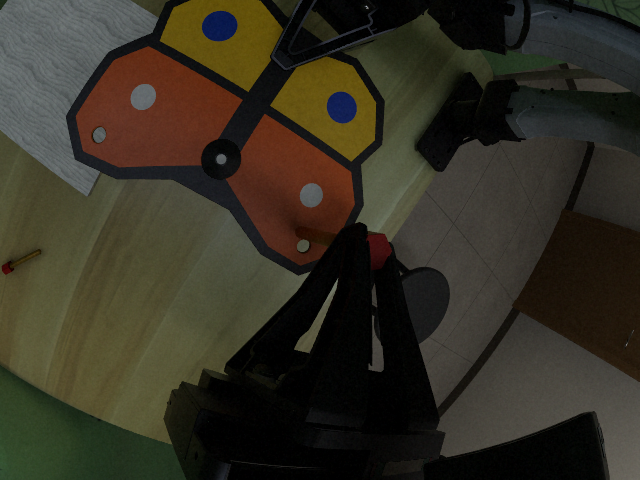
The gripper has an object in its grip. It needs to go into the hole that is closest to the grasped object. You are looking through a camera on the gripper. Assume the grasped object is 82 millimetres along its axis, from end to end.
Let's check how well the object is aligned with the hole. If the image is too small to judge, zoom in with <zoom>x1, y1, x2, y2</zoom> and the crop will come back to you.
<zoom>250, 180, 350, 280</zoom>
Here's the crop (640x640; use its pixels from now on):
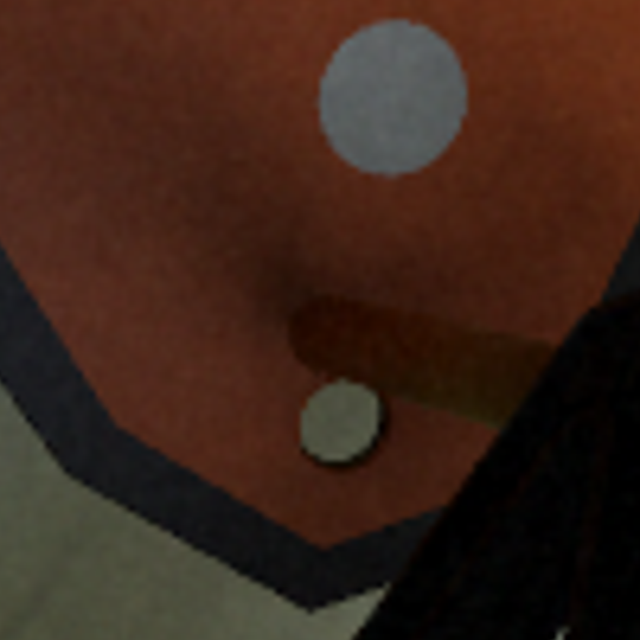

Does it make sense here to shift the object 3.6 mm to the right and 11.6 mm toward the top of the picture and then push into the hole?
Not yet. That move goes the wrong way. Tilt the object's back end 5.8° to the left and 8.2° toward the bottom of the picture, pivoting on its leading end. Shift the object 3.6 mm to the right and 11.6 mm toward the bottom of the picture. Then push it straight in.

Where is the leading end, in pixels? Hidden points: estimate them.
(320, 331)

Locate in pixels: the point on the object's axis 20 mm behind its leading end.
(403, 354)

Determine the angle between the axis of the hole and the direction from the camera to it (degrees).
25.3

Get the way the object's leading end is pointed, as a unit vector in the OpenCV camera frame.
[-0.44, -0.13, 0.89]

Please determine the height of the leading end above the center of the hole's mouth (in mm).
3.7

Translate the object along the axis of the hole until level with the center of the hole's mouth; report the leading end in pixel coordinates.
(309, 322)

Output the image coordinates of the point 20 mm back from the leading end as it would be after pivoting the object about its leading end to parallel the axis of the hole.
(384, 386)
